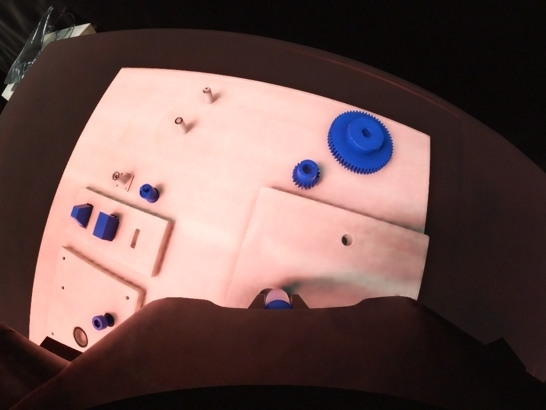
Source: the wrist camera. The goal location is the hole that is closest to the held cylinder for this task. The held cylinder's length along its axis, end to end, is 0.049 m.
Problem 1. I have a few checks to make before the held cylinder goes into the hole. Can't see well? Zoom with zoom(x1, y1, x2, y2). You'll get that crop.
zoom(230, 250, 330, 350)
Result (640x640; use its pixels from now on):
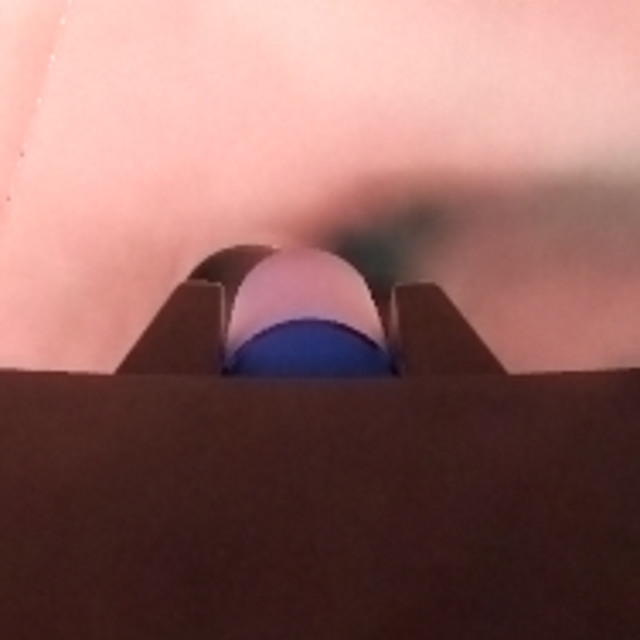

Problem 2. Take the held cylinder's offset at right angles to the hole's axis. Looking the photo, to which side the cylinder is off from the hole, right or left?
Right

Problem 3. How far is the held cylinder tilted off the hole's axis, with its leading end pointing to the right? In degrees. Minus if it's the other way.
1

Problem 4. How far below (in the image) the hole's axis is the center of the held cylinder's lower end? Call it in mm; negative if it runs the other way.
-1

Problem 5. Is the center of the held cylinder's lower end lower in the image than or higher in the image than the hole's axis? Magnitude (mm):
higher, 1 mm

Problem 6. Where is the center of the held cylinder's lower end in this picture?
[303, 315]

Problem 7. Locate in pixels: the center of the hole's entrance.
[251, 318]

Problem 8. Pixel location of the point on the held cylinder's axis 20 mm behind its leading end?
[305, 347]

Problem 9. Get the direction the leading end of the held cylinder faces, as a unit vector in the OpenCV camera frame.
[0.01, 0.22, 0.97]

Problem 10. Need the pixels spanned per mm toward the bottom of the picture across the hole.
8.5

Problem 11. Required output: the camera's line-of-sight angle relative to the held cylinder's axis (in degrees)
9 degrees

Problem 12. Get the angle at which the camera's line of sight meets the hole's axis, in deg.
9 degrees

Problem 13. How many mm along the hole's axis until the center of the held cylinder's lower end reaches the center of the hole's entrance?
Hard to tell from nearly end-on: probably 0 to 6 mm. A side view would help.

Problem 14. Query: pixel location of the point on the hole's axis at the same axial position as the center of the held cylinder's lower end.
[251, 320]

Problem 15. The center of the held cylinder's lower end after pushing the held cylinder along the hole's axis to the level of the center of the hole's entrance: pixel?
[303, 313]
